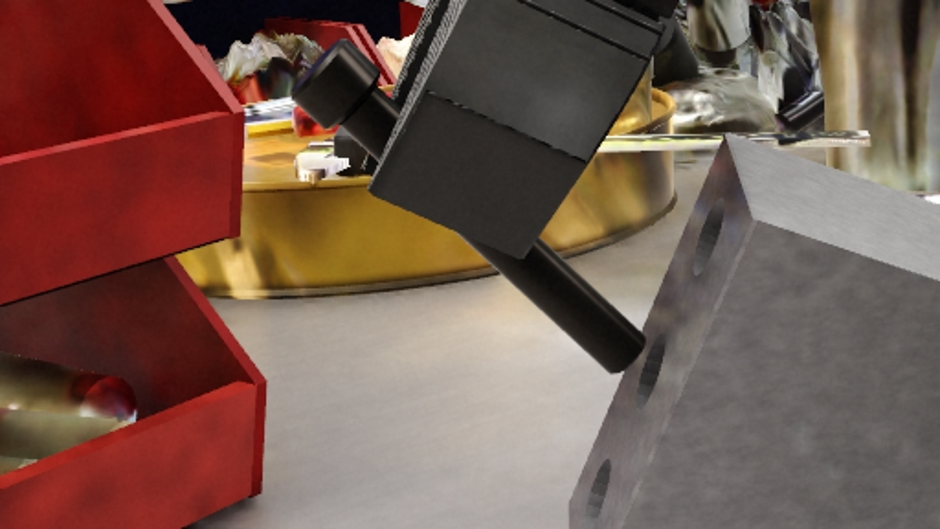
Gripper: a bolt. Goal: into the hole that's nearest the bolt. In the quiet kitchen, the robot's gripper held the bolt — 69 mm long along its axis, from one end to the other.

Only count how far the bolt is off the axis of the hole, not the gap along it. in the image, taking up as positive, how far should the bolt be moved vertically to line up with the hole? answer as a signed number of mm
-1 mm

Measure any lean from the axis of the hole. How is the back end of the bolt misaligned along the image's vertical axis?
Tilted up

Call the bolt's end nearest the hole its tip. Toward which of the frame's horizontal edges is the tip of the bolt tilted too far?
Toward the bottom edge

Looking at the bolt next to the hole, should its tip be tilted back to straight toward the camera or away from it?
Its tip should be tilted back toward the camera.

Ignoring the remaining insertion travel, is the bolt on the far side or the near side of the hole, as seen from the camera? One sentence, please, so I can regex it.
It is on the far side.

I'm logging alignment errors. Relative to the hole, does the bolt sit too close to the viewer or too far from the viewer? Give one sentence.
It sits too far from the viewer.
